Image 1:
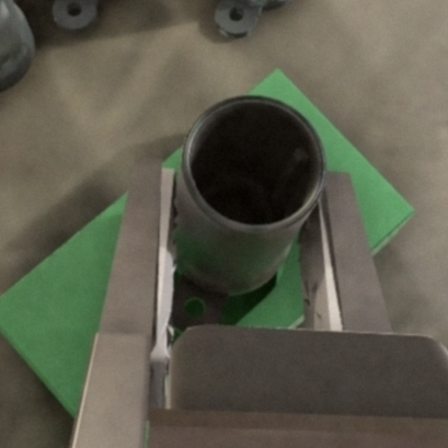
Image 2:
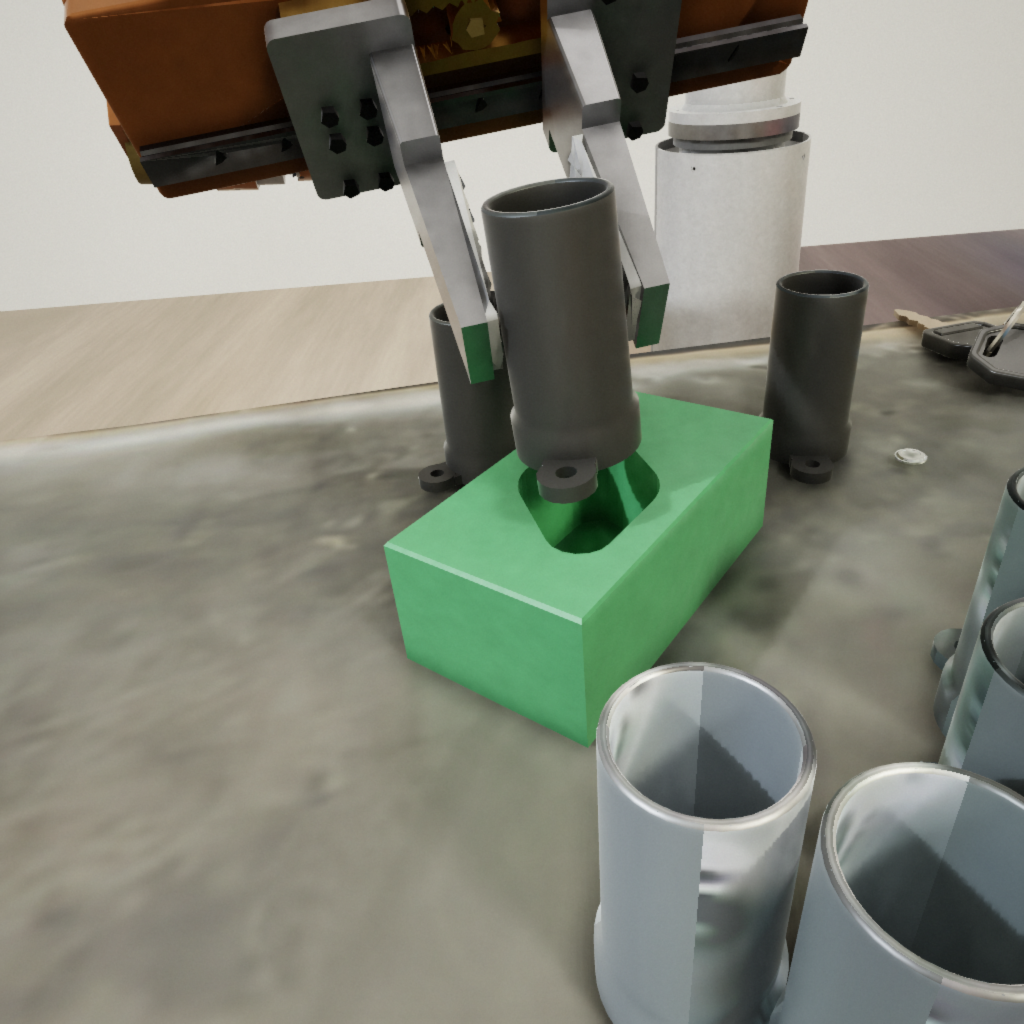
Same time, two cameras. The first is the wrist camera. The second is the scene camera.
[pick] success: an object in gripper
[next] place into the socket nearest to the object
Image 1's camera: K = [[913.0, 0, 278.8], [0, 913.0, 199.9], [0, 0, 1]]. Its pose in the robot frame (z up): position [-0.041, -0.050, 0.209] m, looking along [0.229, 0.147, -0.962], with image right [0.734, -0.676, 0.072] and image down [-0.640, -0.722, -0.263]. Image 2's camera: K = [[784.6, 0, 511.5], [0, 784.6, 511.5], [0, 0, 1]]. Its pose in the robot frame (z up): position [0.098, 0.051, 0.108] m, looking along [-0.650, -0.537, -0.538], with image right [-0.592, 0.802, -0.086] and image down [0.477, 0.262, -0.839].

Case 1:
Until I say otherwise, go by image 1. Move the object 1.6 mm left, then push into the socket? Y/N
No. Tilt the object's top 4° left, pivoting on its lower end. Then make that move, and push it straight in.
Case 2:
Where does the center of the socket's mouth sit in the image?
(218, 246)
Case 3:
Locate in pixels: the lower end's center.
(226, 234)
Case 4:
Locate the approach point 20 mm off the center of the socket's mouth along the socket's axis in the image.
(218, 222)
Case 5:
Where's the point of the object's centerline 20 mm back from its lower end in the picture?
(237, 207)
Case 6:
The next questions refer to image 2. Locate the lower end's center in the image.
(578, 441)
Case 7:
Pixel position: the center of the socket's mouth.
(587, 483)
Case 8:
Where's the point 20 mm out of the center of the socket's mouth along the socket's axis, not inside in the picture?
(584, 389)
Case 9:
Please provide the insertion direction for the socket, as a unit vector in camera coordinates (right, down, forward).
[0.09, 0.84, 0.54]
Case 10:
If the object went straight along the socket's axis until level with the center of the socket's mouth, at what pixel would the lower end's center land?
(580, 484)
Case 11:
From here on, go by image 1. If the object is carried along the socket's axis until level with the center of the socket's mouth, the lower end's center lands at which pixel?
(225, 245)
